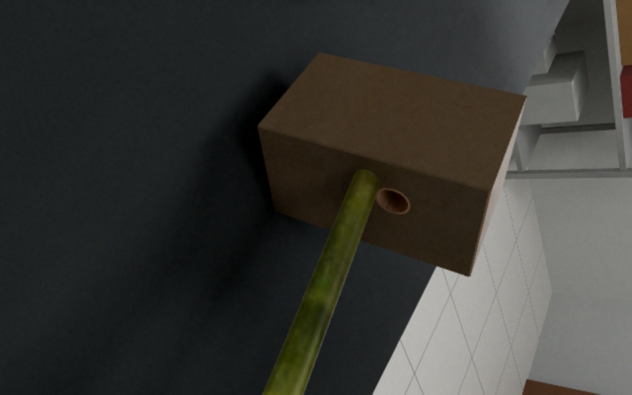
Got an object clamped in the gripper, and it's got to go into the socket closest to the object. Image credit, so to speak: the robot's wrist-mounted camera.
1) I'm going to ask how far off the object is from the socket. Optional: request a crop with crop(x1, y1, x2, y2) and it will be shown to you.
crop(240, 130, 440, 330)
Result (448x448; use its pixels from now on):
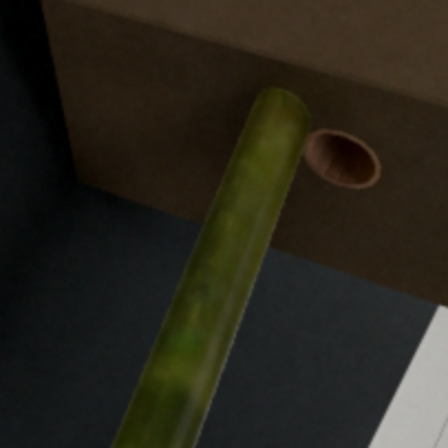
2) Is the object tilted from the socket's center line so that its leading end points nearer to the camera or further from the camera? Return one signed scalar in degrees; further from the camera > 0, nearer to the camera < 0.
+3
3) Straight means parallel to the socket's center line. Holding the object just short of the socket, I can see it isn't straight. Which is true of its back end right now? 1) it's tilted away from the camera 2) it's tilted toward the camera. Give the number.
2
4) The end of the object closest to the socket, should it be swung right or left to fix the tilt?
It should be swung right.
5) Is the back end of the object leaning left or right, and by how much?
Right, 5°
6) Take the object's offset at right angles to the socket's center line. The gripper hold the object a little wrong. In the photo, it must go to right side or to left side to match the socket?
Right side
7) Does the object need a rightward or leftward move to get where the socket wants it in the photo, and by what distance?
Rightward, 9 mm
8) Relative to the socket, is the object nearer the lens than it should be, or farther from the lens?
Nearer
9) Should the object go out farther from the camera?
Yes
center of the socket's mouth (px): (341, 159)
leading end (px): (285, 107)
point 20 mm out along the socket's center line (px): (275, 284)
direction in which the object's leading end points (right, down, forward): [0.36, -0.69, 0.63]
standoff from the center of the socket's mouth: 1 mm
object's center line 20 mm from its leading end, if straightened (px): (214, 230)
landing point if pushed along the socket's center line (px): (287, 104)
